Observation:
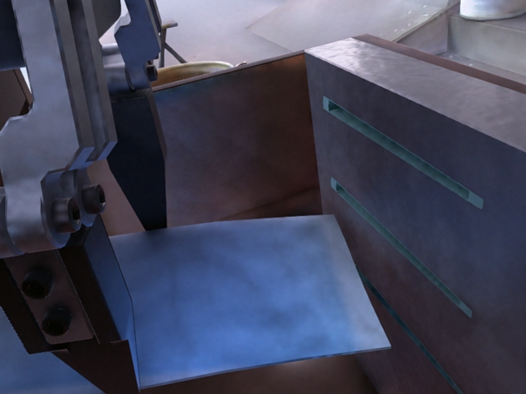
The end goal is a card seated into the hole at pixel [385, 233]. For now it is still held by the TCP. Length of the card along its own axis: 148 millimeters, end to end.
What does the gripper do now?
Swing the card's rear end 13.2° toward the bottom of the picture and 7.5° toward the viewer, pivoting on its leading end. Shift the card 8.0 mm toward the top of the picture and 9.9 mm toward the viewer. Then slide it straight in.
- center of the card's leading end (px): [358, 268]
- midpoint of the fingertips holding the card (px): [149, 309]
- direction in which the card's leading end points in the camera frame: [0.99, -0.11, 0.03]
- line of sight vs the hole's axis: 65.9°
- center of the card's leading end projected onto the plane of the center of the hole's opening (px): [383, 259]
